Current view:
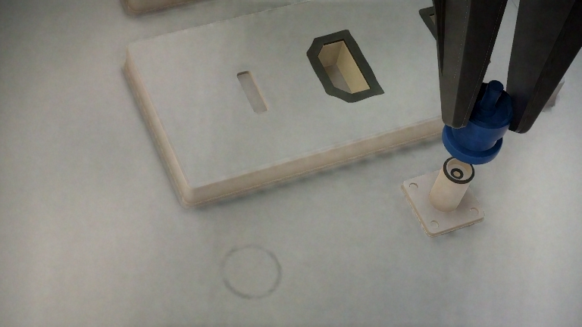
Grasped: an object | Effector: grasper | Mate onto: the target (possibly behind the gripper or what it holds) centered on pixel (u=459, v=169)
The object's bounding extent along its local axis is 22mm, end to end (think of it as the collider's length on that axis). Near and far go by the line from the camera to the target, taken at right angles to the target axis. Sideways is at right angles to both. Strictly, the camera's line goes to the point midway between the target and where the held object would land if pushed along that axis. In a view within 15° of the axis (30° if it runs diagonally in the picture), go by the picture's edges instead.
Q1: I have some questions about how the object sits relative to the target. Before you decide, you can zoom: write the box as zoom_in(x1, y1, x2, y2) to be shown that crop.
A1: zoom_in(370, 90, 550, 270)
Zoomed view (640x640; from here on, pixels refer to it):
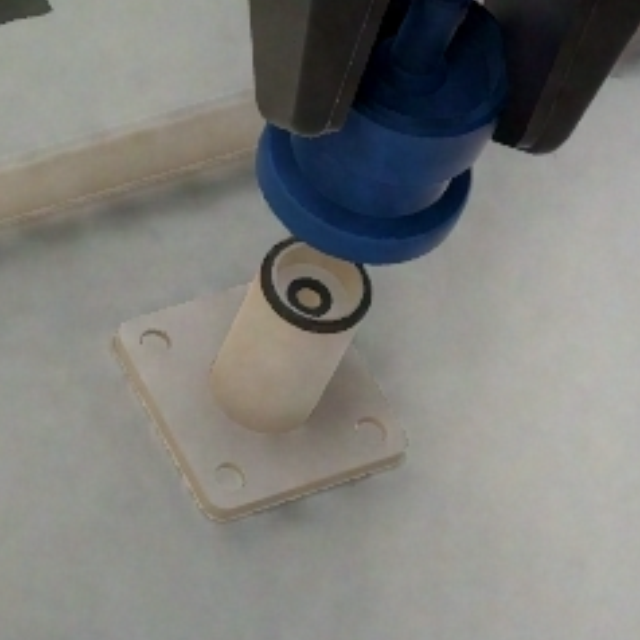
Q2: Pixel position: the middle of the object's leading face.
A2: [357, 180]
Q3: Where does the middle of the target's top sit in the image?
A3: [317, 281]
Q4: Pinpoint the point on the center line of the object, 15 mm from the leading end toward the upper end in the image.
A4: [417, 51]
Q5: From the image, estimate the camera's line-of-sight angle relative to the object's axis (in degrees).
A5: 38.3°
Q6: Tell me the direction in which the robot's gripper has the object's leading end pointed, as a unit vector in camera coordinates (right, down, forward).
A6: [-0.12, 0.55, 0.83]
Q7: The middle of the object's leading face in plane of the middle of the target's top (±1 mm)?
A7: No
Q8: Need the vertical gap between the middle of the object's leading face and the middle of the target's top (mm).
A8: 16 mm
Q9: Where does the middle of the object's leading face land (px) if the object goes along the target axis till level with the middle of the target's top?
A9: [294, 305]
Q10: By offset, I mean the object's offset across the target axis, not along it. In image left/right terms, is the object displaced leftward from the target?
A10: Yes
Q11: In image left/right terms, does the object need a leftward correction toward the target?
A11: No
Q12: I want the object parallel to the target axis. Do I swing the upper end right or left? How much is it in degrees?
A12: Right, 1.4°
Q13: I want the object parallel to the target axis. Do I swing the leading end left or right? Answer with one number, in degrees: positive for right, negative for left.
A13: -1.4
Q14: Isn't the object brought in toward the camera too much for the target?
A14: Yes
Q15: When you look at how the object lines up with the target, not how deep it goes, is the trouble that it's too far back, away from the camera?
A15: No
